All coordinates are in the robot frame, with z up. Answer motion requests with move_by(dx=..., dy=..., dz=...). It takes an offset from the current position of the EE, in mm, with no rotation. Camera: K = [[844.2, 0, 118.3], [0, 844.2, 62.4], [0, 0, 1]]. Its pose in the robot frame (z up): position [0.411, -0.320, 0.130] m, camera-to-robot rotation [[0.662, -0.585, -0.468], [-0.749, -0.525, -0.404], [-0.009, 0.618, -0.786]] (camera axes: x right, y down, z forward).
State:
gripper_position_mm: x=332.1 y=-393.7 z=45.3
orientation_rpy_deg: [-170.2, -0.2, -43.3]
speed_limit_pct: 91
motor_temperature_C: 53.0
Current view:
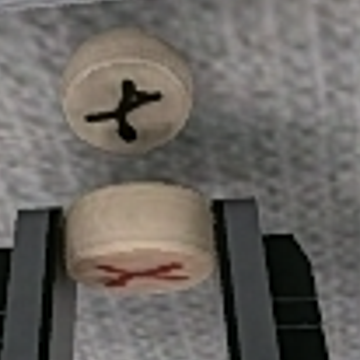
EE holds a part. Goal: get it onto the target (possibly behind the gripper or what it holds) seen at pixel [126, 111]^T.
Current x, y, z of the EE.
x=332.1 y=-393.7 z=45.3

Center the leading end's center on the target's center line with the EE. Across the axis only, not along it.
move_by(dx=-1.3, dy=1.6, dz=0.0)

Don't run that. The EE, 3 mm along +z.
move_by(dx=0.0, dy=0.0, dz=3.0)
